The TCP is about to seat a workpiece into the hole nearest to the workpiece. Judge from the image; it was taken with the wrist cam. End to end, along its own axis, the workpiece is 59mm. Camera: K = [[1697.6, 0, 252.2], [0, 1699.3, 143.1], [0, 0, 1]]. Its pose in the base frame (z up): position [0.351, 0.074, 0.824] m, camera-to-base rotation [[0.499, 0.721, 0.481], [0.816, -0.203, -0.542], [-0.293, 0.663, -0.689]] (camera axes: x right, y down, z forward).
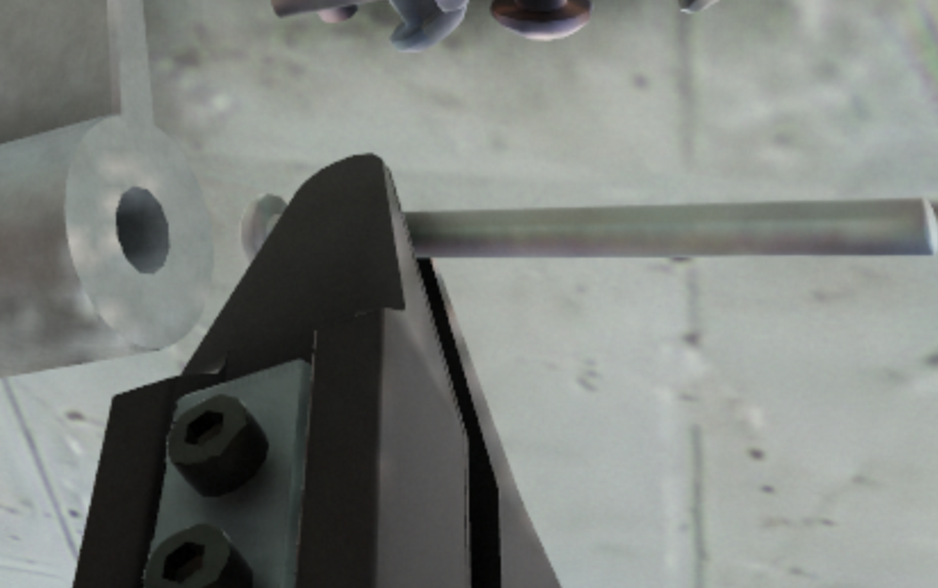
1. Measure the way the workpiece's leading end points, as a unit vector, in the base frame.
[0.00, -0.97, -0.22]

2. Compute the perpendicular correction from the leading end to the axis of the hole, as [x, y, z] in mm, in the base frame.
[-0.1, 0.0, -3.7]

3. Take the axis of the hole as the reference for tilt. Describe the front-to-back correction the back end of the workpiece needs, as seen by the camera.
Leaning away from the camera

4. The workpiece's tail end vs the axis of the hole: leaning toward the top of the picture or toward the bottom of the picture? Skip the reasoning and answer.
Down

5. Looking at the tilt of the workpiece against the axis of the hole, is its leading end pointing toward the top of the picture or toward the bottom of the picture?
Up

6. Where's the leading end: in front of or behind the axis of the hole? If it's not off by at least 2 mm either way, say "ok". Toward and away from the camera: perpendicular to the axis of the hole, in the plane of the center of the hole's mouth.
In front
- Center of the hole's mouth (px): [143, 230]
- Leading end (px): [252, 233]
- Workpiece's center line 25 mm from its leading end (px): [489, 228]
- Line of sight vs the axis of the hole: 53°
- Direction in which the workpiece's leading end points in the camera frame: [-0.73, 0.05, 0.68]
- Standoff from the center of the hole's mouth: 13.8 mm
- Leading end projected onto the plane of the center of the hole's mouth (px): [130, 259]
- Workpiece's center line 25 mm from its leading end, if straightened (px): [510, 178]
